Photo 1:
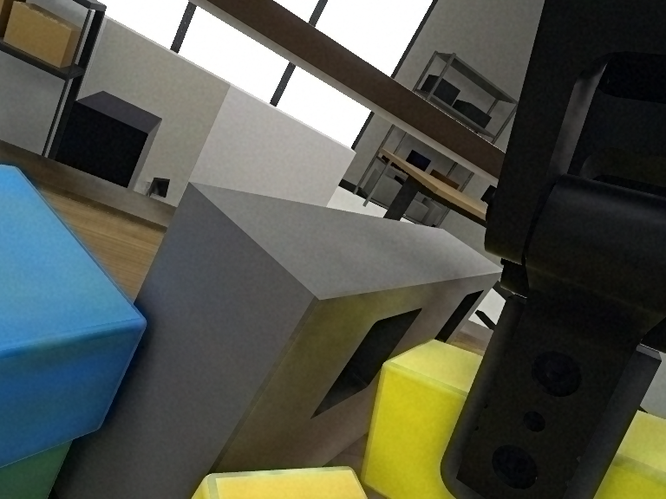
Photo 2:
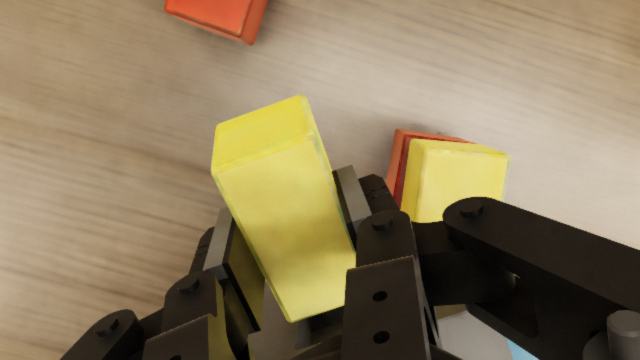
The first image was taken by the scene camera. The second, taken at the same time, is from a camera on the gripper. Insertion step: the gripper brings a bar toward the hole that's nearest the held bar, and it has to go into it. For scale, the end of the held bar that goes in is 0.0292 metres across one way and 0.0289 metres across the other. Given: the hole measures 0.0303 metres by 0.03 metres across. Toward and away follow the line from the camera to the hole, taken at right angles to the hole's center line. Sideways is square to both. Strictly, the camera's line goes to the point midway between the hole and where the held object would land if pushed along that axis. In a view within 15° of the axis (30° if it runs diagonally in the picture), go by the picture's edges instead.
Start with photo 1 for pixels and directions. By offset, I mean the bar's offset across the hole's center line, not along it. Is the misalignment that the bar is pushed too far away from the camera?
Yes

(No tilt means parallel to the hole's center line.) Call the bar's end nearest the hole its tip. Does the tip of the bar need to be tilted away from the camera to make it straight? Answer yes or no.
no

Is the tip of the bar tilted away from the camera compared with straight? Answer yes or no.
yes

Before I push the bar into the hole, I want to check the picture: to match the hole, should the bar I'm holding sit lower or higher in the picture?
higher

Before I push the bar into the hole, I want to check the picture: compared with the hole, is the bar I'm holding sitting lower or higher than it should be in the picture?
lower

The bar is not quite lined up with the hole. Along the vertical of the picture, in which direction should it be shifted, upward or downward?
Upward

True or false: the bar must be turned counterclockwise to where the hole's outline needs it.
False

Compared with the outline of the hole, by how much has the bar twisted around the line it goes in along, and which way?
Anticlockwise, 2°.

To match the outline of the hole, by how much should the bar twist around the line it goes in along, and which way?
Clockwise, 2°.

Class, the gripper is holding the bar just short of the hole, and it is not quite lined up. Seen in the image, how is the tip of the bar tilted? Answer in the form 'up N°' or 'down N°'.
down 19°
